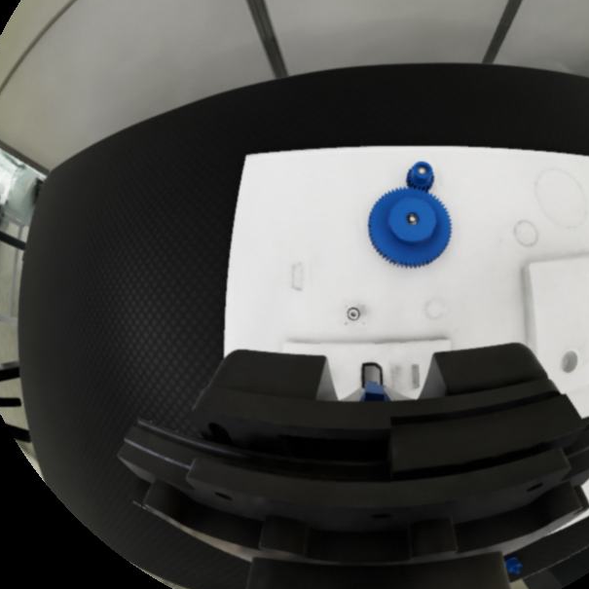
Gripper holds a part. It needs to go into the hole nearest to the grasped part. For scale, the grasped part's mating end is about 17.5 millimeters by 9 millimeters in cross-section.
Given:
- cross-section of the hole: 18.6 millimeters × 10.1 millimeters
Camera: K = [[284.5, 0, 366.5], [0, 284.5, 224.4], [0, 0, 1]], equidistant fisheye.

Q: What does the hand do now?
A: Tilt the part's rear end 8° toward the top of the picture, pivoting on its leading end. Roll it 9° anticlockwise, as seen from its rear end. Shift the part 6.9 mm toward the top of the picture. Then slide it straight in.

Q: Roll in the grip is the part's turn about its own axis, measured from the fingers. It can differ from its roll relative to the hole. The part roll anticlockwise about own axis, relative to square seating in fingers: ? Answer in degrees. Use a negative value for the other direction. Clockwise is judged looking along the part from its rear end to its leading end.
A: -8
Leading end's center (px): (373, 394)
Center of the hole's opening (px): (372, 378)
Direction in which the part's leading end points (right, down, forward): [0.01, 0.22, 0.98]

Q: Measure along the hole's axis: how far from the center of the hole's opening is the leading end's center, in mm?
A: Can't tell exactly when looking along the axis: roughly 5 to 25 mm. A look from the side would settle it.
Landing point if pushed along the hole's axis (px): (373, 388)
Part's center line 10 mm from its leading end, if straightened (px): (373, 398)
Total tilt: 8°
